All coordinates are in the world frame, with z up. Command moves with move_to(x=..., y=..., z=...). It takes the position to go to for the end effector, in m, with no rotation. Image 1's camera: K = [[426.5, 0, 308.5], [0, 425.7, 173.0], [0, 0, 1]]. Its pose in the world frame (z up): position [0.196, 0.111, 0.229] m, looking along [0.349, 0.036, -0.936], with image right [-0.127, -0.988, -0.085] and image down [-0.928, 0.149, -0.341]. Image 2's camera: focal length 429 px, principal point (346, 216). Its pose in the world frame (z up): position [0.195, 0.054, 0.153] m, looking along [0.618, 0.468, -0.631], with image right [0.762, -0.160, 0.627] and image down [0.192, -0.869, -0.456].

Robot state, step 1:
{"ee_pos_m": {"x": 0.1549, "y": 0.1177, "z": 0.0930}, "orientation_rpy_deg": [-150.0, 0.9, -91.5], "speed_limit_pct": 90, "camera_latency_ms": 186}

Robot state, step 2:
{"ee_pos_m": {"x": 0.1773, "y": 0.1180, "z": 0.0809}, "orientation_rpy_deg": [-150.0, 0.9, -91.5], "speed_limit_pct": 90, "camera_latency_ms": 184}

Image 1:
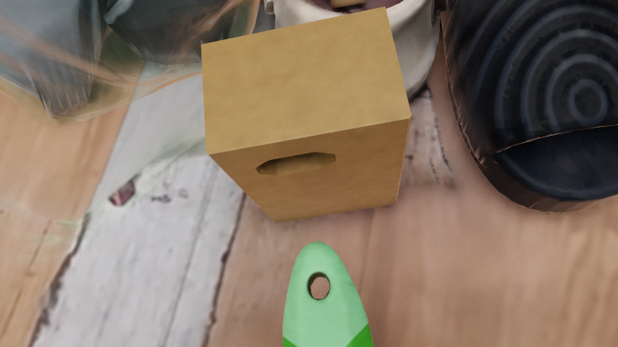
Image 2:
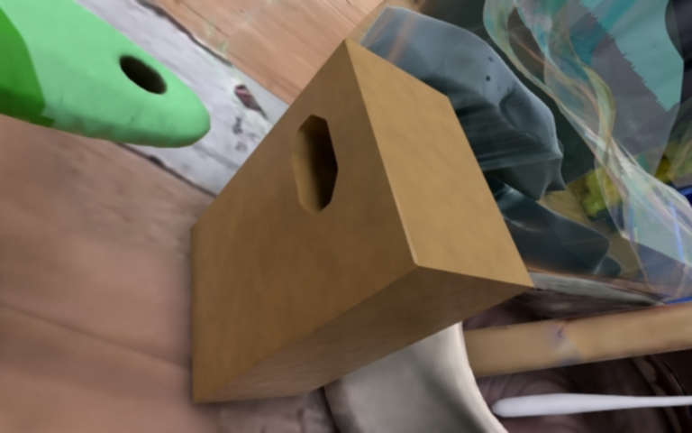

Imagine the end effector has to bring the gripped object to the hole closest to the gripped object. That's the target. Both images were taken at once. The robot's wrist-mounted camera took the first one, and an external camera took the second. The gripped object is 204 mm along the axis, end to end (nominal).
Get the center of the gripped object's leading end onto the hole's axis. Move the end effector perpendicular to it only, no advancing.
move_to(x=0.1773, y=0.1212, z=0.0777)

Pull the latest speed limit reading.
90%
